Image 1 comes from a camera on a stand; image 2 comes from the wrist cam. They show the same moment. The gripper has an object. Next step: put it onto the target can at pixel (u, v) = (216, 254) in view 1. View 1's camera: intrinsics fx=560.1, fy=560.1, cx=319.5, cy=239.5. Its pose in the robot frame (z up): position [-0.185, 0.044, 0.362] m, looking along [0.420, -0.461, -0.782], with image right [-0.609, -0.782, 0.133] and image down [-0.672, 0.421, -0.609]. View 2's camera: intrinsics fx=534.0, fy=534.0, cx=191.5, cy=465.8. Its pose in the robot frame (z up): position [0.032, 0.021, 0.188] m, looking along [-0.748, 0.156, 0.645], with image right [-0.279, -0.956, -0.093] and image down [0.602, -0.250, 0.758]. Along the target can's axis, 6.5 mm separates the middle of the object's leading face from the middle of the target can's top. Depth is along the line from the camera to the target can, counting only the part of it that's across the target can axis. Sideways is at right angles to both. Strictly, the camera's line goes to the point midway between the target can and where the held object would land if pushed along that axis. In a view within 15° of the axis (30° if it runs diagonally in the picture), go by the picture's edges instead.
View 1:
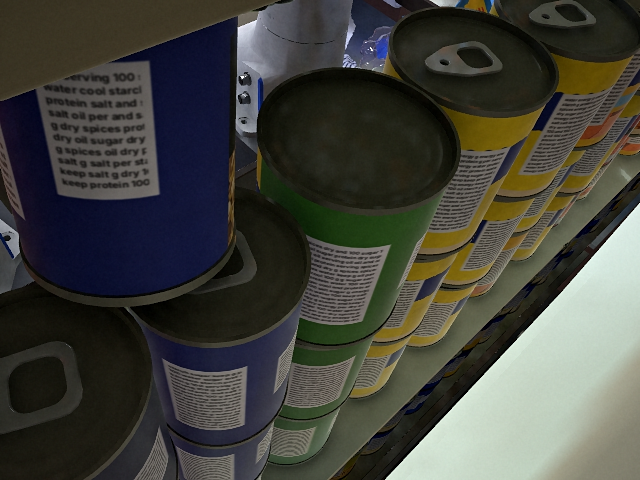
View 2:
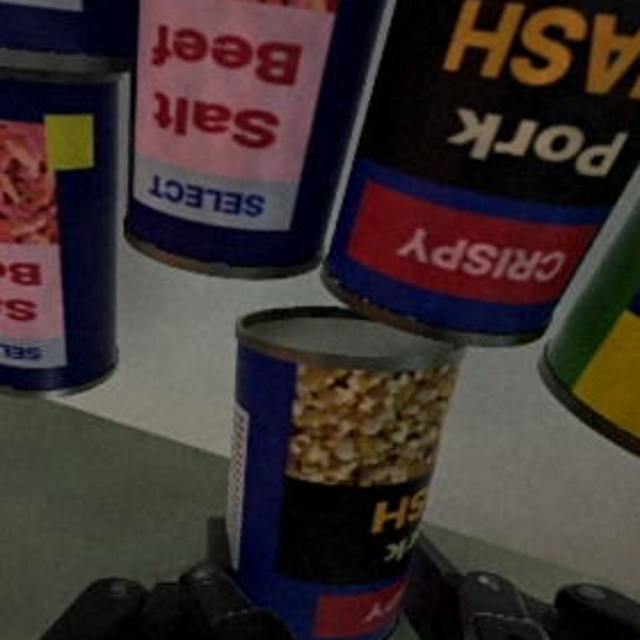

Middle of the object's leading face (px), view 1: [133, 234]
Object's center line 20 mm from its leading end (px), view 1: [126, 169]
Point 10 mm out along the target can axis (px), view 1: [215, 232]
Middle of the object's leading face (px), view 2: [347, 326]
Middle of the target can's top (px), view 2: [428, 294]
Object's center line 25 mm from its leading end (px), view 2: [332, 424]
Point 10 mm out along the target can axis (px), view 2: [413, 332]
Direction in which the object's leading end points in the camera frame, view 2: [0.02, -0.89, -0.45]
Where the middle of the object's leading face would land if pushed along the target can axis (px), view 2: [355, 300]
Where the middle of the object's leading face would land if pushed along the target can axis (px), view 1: [136, 249]
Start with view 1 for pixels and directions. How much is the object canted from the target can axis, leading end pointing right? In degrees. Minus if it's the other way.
-2
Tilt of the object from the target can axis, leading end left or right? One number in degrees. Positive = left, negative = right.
2
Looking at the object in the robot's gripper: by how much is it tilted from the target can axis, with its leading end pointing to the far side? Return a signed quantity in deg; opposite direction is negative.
-14
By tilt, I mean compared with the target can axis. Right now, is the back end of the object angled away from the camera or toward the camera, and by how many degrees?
Away from the camera, 14 degrees
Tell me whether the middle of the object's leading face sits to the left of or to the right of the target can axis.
Left
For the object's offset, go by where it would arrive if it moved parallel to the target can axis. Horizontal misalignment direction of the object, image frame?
left
